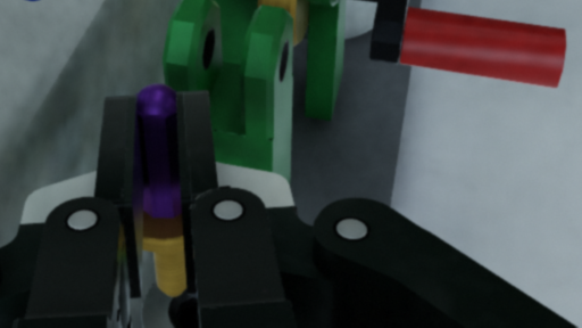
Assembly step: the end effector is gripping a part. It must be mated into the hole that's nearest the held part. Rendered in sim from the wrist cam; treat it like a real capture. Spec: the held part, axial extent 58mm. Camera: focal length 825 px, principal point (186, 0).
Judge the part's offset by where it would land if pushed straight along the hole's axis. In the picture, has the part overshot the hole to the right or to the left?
It has overshot to the left.
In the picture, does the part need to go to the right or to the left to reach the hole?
It needs to go to the right.
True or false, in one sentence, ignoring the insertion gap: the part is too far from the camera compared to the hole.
True, it is too far from the camera.
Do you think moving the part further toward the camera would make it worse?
No
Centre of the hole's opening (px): (194, 310)
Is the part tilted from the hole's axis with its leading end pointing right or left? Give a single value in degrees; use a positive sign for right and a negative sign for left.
-1.3
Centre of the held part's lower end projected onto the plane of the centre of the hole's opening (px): (176, 306)
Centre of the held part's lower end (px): (174, 289)
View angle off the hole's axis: 30.7°
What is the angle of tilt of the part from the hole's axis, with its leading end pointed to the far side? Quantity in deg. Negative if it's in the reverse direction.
-10.1
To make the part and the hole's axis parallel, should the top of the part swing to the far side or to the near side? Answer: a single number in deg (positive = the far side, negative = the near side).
-10.1
